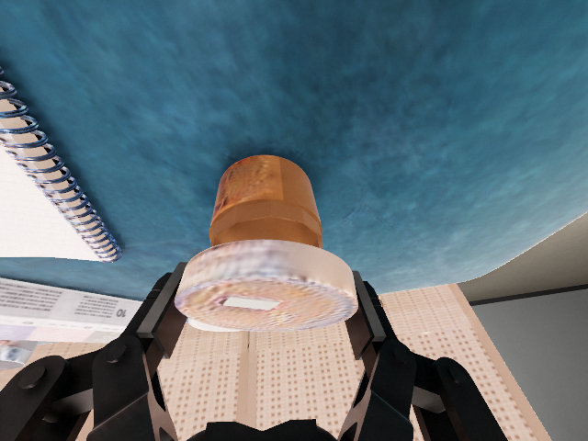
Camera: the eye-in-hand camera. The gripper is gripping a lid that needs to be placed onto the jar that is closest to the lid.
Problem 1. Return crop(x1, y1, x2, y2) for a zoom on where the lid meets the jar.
crop(90, 120, 370, 400)
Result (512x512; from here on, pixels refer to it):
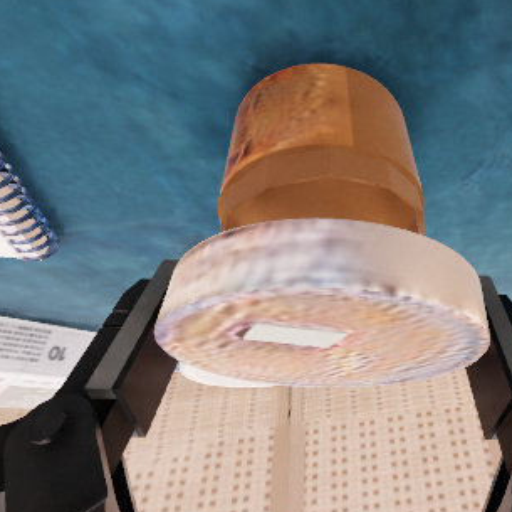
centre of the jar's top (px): (326, 243)
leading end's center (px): (331, 299)
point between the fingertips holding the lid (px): (333, 275)
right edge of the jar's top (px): (425, 238)
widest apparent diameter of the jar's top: 207 px
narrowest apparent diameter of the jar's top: 114 px
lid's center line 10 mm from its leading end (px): (329, 335)
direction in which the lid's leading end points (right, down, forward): [-0.01, -0.76, 0.65]
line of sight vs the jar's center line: 58 degrees
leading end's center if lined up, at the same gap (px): (328, 321)
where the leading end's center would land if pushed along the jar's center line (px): (328, 218)

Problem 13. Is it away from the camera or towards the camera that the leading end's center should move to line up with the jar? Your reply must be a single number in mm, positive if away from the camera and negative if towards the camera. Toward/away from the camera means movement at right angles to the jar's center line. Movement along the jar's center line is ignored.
16

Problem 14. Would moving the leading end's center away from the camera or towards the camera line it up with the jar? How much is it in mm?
away, 16 mm

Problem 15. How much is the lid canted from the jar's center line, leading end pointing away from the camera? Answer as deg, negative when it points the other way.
-1

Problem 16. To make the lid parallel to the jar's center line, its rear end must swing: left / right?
right

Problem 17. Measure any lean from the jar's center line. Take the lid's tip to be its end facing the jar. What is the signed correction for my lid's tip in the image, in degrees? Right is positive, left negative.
-6°
